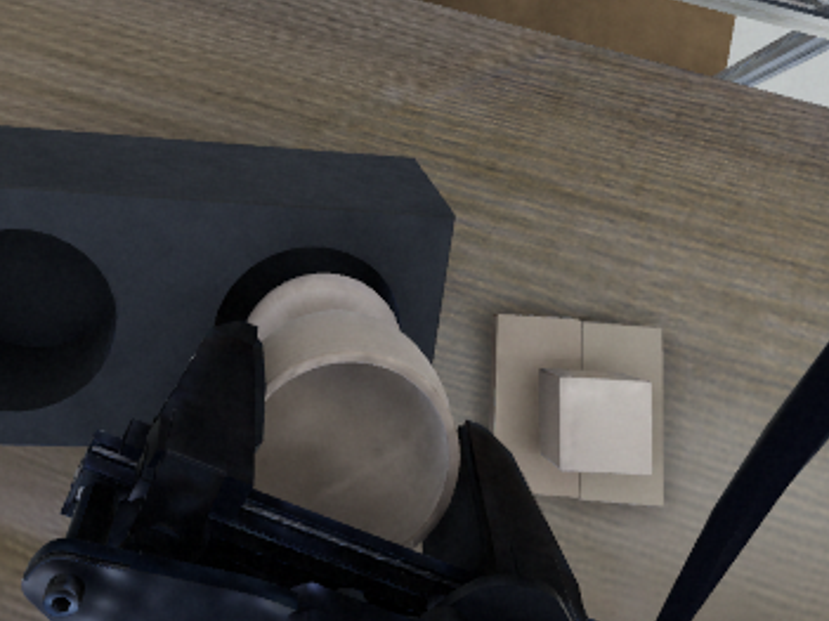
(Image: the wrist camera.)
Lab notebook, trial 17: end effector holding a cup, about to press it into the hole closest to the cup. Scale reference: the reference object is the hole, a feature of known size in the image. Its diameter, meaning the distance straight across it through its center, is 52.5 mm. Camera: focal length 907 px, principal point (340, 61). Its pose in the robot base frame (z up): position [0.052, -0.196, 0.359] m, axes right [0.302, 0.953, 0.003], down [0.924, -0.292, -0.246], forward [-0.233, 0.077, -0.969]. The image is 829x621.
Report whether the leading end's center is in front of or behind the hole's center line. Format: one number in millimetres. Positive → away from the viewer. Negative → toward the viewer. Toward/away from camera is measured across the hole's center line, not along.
-2.2
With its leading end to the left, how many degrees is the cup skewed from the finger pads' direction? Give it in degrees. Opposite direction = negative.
0
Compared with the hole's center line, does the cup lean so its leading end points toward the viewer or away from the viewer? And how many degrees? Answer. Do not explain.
away, 7 degrees
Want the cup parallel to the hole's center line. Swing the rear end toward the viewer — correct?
no
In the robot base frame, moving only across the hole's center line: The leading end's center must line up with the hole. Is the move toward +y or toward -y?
-y
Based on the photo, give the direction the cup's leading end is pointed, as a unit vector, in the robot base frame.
[-0.34, 0.00, -0.94]
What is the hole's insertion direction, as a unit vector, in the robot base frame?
[-0.45, 0.00, -0.89]
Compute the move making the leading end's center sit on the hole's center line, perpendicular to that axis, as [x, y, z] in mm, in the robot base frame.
[1.8, -2.5, -0.9]
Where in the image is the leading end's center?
(320, 351)
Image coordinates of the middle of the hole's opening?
(308, 335)
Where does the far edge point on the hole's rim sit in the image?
(326, 417)
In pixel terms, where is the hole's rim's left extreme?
(215, 358)
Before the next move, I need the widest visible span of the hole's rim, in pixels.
190 px
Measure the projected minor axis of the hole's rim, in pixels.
170 px
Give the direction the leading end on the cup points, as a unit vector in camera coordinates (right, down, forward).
[-0.11, -0.08, 0.99]
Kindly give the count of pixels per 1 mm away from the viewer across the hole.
3.3
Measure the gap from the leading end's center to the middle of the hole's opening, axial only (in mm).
13.6 mm
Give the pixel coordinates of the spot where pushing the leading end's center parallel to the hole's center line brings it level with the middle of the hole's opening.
(314, 326)
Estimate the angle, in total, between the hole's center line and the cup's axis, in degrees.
7 degrees
